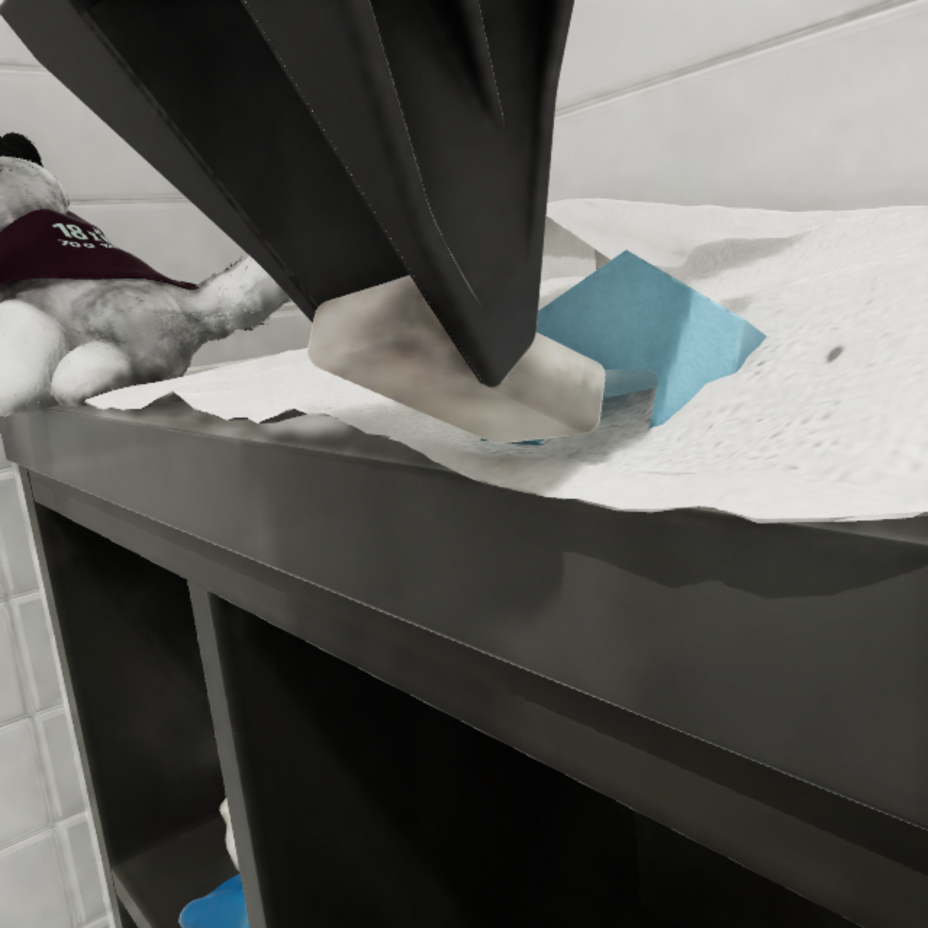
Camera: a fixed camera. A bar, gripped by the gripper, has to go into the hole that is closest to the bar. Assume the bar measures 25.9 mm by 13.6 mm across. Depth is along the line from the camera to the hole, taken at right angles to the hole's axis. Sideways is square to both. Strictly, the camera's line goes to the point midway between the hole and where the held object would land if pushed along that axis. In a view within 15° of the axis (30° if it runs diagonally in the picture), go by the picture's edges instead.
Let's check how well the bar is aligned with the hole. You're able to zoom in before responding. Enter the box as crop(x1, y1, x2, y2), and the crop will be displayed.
crop(160, 230, 700, 770)
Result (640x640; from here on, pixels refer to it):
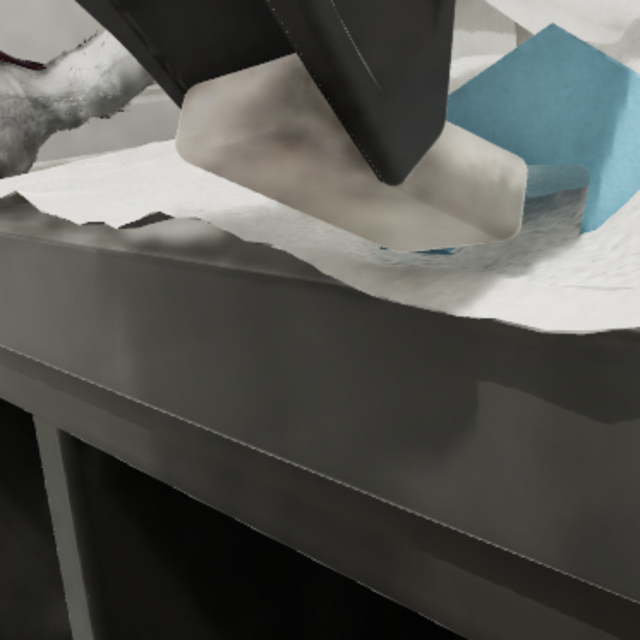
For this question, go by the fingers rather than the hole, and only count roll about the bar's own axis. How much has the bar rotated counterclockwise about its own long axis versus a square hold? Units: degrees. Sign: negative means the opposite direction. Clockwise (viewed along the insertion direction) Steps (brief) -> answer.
Across its leading end, its midline runs from [461, 248] to [469, 171]
Square in the fingers, that would run from [458, 248] to [473, 171]
So it's rolled about 7° counterclockwise
=> +7
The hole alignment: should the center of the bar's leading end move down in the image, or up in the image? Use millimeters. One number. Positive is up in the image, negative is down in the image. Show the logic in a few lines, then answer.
Leading end at [465, 209], hole at [512, 210]
Gap along the axis ≈ 11.6 mm
Pushed straight in, it lands at [508, 229]
Its miss has a component of 19.0 px down in the image
Scale that way ≈ 6.1 px/mm
Offset = 19.0 / 6.1 = 3.1 mm
=> +3.1
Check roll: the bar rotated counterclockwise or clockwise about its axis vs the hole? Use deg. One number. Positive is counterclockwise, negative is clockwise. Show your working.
Across its leading end, its midline runs from [461, 248] to [469, 171]
Matched to the hole, that would run from [458, 248] to [473, 171]
So it's rolled about 7° counterclockwise
=> +7
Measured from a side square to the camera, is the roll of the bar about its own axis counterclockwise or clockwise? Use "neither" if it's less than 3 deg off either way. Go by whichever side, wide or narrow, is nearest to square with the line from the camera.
Counterclockwise
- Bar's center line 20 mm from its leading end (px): [380, 170]
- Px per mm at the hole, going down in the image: 6.1
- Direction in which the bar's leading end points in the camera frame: [0.68, 0.24, 0.69]
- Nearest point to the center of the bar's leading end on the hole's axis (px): [469, 189]
